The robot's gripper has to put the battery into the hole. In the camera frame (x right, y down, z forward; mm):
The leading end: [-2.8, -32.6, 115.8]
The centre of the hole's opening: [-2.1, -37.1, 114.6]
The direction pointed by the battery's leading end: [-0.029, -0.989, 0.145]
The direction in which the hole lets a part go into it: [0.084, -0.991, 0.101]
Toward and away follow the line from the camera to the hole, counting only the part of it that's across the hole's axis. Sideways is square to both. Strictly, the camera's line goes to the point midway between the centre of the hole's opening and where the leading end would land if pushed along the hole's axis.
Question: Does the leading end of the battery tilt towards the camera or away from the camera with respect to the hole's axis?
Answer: away

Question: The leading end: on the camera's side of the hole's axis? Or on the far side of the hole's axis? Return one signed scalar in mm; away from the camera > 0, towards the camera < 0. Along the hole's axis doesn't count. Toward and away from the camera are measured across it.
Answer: +1.7

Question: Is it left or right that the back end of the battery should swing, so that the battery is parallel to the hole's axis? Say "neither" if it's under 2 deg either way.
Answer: left

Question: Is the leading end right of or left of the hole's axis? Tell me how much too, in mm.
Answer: 0.2 mm left
